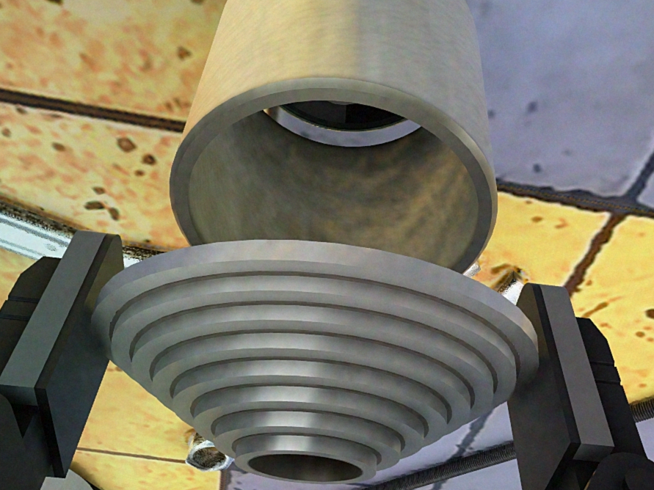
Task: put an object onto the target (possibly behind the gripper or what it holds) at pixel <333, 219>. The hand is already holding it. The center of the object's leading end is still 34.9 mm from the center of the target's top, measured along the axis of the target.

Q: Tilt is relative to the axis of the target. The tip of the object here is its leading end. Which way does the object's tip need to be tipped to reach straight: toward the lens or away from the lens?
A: Away from the lens, by 12°.
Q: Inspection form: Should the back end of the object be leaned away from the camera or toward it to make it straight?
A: The back end should be leaned 12° toward the camera.
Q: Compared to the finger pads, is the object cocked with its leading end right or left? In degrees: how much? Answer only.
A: 0 degrees
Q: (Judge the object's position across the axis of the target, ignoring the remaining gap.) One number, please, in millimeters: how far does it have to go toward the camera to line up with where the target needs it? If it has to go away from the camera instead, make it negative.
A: -4 mm
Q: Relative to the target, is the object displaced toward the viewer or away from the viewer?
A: Toward the viewer
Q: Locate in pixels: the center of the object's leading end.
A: (317, 346)
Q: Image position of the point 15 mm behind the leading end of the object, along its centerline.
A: (309, 431)
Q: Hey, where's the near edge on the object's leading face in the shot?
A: (327, 239)
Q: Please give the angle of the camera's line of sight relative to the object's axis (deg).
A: 68
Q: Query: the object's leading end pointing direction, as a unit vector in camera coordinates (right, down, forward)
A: [0.06, -0.87, 0.50]
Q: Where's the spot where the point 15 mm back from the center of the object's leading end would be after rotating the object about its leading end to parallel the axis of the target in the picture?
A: (309, 424)
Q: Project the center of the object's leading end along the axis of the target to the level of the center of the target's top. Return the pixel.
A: (331, 207)
